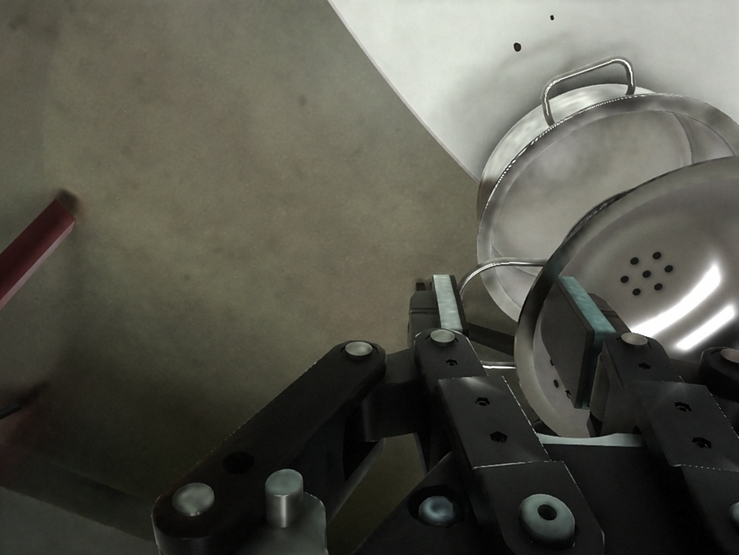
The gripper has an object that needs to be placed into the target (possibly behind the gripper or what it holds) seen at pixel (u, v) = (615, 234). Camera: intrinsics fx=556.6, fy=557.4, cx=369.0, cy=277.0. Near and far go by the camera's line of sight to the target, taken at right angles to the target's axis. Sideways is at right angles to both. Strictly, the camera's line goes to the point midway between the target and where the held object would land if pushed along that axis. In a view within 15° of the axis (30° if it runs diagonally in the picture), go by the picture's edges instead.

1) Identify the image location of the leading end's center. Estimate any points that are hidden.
(637, 263)
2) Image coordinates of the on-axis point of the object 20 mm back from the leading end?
(665, 294)
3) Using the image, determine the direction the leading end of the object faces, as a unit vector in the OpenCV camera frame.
[0.00, -0.49, 0.87]
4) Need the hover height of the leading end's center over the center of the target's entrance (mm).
17.9
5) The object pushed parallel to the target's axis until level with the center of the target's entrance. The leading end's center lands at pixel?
(617, 237)
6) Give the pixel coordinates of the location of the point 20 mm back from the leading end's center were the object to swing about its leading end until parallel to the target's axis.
(664, 298)
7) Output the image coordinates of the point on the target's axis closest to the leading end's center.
(635, 260)
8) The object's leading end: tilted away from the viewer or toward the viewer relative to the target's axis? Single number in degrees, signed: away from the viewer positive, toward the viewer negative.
+4
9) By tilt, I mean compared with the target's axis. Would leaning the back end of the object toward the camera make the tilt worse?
Yes
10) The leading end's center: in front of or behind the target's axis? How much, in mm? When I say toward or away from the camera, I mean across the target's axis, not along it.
1.7 mm behind
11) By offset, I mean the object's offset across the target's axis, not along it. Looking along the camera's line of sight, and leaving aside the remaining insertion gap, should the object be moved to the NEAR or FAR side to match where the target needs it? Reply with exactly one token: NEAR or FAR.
NEAR
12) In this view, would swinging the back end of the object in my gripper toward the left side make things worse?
No
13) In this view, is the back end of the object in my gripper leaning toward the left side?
No
